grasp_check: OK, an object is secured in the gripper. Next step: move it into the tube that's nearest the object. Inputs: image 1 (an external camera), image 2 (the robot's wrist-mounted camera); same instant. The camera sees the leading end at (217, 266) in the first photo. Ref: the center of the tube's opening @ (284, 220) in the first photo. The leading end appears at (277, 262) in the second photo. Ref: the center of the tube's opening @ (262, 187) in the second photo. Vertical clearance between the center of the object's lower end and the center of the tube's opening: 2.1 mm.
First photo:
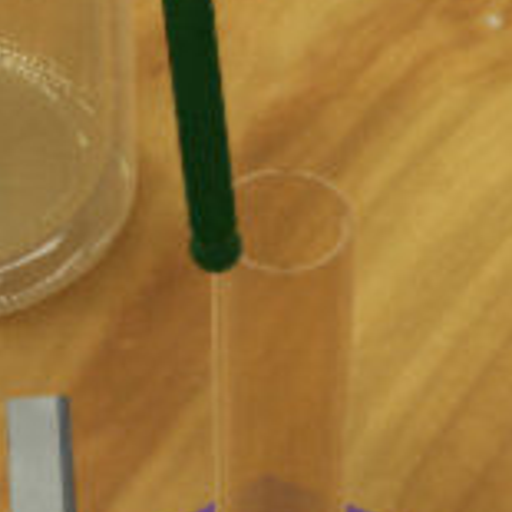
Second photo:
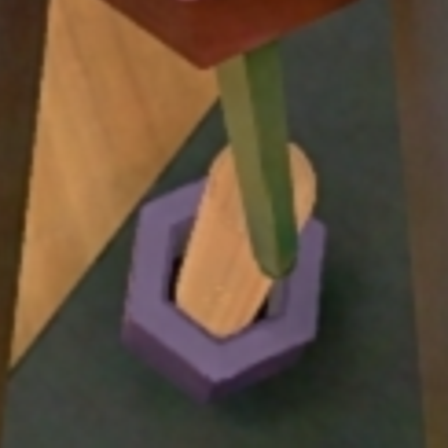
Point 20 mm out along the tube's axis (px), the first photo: (287, 54)
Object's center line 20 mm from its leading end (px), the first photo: (196, 84)
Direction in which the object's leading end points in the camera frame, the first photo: [0.08, 0.76, 0.65]
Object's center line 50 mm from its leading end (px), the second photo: (262, 165)
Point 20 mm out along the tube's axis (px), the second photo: (278, 147)
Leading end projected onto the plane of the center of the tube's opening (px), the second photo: (276, 265)
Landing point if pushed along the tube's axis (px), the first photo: (217, 282)
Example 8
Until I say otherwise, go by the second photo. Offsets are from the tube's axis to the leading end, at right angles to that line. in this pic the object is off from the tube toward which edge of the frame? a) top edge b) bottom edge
b
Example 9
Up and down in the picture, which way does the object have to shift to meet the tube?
Up
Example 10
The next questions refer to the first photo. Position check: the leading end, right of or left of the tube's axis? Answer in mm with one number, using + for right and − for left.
-5.6
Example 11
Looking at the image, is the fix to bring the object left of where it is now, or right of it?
The fix is to bring it right.
